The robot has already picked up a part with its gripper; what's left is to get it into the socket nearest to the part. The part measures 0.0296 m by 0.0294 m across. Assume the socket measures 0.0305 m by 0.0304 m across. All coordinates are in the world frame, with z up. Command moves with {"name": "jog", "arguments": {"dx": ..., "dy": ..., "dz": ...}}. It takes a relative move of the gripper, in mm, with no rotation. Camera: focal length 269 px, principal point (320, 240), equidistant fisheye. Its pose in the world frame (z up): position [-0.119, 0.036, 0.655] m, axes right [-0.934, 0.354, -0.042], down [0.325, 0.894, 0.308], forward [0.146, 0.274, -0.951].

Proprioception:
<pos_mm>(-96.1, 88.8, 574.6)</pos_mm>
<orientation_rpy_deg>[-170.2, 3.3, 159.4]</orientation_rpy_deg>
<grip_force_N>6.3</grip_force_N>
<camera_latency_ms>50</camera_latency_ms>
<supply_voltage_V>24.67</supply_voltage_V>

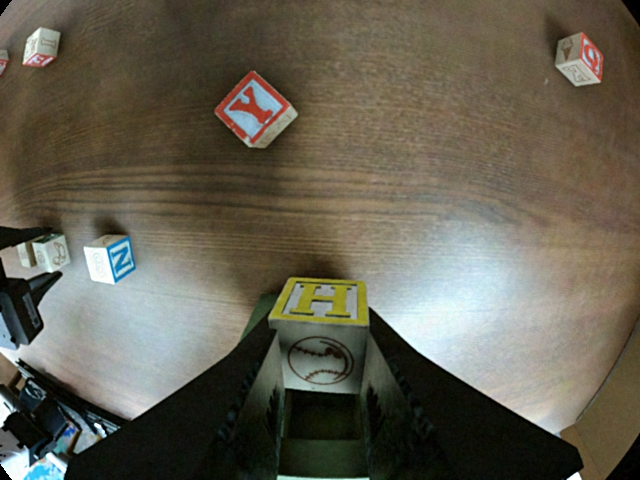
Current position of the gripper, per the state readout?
(-96.1, 88.8, 574.6)
